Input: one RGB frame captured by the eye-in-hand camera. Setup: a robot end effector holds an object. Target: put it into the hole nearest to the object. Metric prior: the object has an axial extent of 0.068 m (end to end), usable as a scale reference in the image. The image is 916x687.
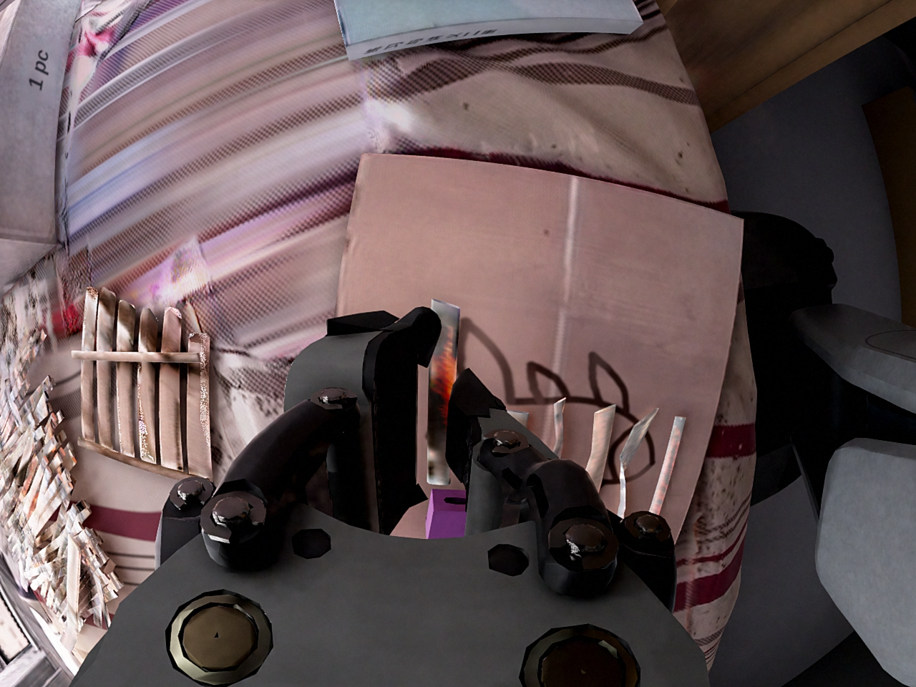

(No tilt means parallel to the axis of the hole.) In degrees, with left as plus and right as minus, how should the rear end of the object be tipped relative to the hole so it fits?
-6°
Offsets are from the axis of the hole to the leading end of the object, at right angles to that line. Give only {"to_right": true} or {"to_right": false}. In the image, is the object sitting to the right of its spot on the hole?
{"to_right": false}
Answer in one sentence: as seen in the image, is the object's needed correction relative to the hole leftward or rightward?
Its needed correction is rightward.
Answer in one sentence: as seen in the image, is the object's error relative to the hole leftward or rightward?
Its error is leftward.
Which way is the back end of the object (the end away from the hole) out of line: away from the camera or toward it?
Away from the camera
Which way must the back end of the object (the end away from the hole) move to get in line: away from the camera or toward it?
Toward it
